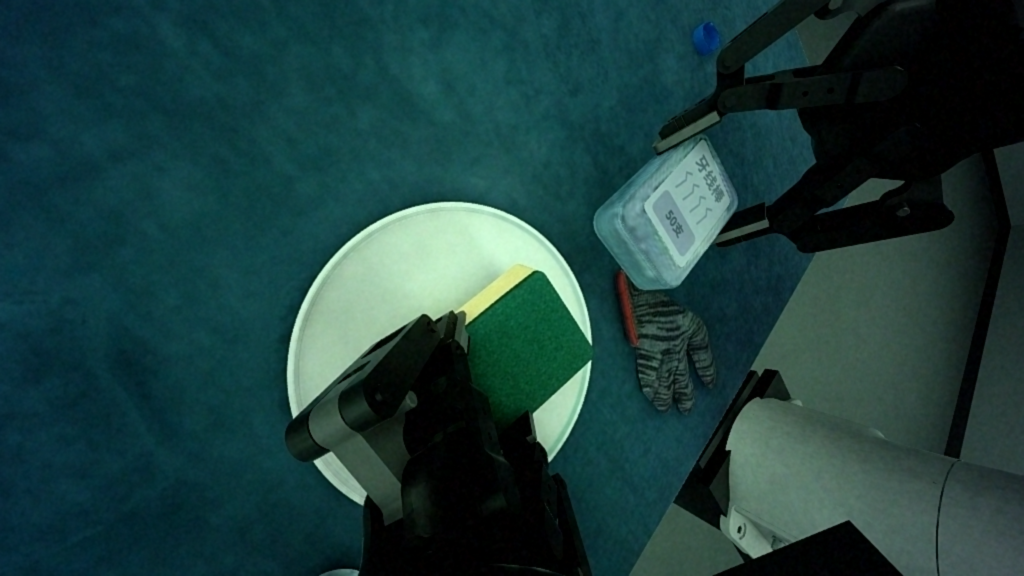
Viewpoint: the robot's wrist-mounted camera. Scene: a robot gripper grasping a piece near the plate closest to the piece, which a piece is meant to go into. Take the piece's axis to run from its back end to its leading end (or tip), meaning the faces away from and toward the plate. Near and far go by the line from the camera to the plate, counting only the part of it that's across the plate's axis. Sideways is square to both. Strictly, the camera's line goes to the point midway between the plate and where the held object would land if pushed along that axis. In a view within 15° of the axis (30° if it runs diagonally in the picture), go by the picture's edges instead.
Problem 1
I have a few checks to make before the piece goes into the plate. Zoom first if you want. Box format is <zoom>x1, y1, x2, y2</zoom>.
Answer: <zoom>180, 56, 700, 576</zoom>
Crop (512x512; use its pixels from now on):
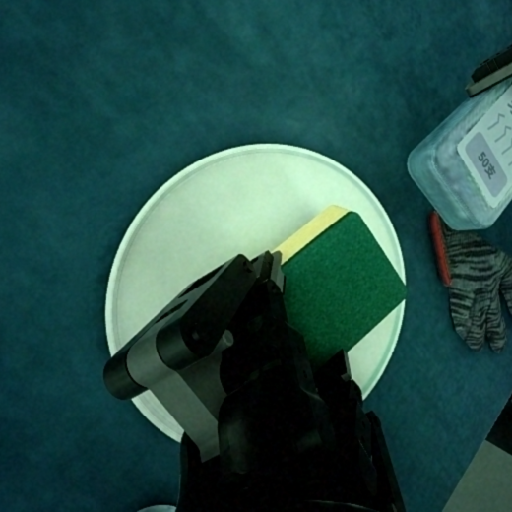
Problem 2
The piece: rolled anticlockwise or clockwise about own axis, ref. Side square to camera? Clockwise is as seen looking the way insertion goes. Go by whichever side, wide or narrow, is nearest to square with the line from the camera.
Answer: clockwise
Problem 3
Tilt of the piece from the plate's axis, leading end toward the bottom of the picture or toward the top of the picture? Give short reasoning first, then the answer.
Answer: Leading end at [295, 295]
30 mm back along its center line: [312, 315]
If it were straight, that would be at [317, 303]
The difference has a component of 12.6 px toward the bottom of the picture
At about 1.94 px/mm, that's 12.6 / 1.94 = 6.5 mm
Its back end leans asin(6.5 / 30) = 13° that way, so its leading end points toward the top of the picture
Answer: up
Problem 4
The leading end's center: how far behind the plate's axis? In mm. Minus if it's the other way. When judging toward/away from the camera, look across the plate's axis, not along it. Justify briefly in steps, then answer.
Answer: Leading end at [295, 295], plate at [286, 295]
Gap along the axis ≈ 18.1 mm
Pushed straight in, it lands at [285, 291]
Its miss has a component of 2.4 px toward the viewer
Scale that way ≈ 1.41 px/mm
Offset = 2.4 / 1.41 = 1.7 mm
Answer: -1.7
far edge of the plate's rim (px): [395, 336]
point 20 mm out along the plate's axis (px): [298, 300]
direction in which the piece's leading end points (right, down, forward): [-0.38, -0.17, 0.91]
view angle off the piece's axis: 27°
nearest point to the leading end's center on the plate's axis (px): [297, 299]
